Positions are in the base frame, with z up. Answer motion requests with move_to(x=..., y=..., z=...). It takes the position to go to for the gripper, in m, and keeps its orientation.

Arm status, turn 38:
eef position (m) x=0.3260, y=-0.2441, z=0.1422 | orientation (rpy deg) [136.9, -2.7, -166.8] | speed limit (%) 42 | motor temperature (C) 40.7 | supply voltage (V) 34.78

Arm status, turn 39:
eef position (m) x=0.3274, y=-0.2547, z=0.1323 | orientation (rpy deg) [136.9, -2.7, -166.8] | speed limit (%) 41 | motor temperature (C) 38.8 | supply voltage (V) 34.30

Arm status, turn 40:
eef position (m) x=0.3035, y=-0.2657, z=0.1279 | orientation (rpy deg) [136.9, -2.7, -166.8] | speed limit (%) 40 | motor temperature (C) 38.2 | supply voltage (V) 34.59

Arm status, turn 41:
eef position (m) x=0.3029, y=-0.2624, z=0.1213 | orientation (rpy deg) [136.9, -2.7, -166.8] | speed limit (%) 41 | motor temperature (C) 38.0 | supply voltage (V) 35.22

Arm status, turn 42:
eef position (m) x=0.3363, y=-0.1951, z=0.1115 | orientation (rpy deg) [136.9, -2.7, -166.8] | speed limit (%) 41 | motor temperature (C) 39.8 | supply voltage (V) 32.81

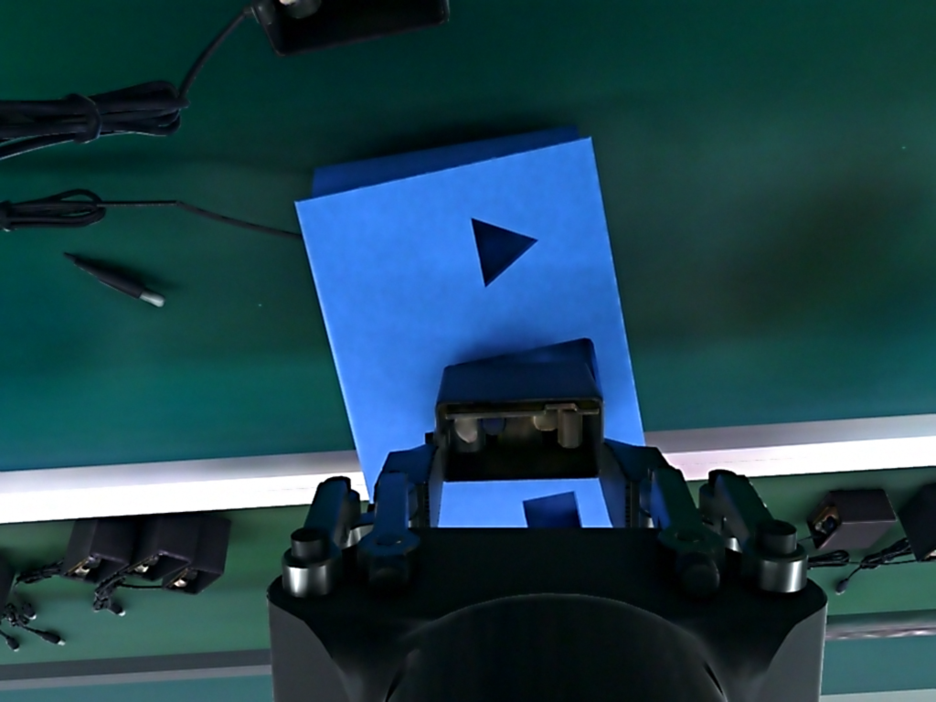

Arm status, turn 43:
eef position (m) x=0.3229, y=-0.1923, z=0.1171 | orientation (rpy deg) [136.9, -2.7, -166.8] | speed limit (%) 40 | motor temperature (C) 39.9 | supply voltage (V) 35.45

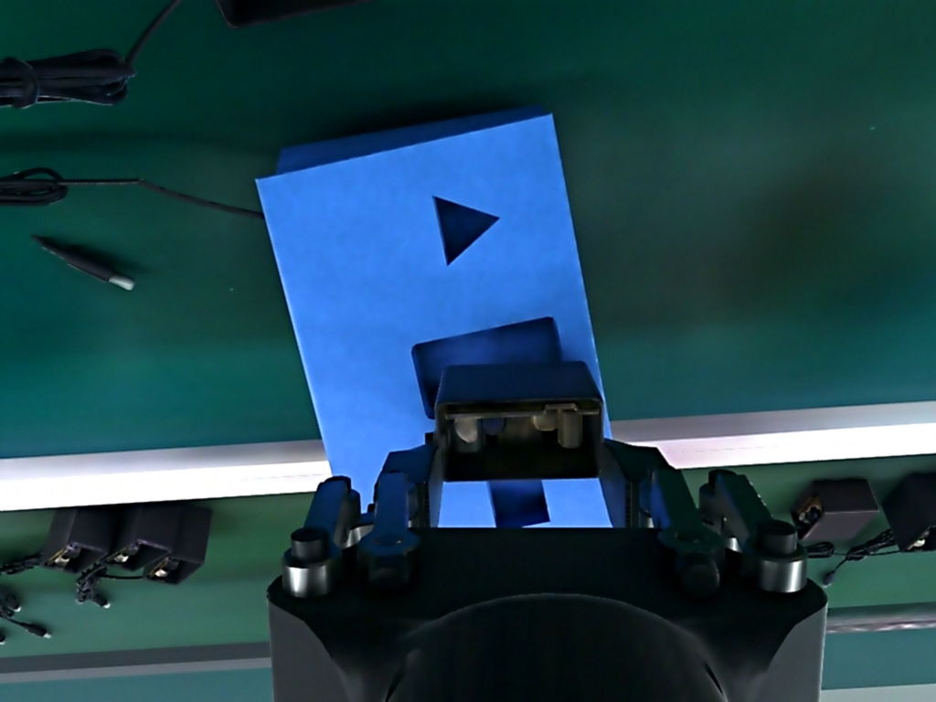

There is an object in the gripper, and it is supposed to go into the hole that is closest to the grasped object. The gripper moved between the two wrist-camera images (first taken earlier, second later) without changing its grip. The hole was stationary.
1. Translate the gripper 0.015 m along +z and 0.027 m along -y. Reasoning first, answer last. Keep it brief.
Now at x=0.3229, y=-0.1923, z=0.1171
Move by x=0.0000, y=-0.0270, z=0.0150
x: 0.3229 + 0.0000 = 0.3229
y: -0.1923 - 0.0270 = -0.2193
z: 0.1171 + 0.0150 = 0.1321
Answer: move_to(x=0.3229, y=-0.2193, z=0.1321)

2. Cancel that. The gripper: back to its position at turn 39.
move_to(x=0.3274, y=-0.2547, z=0.1323)
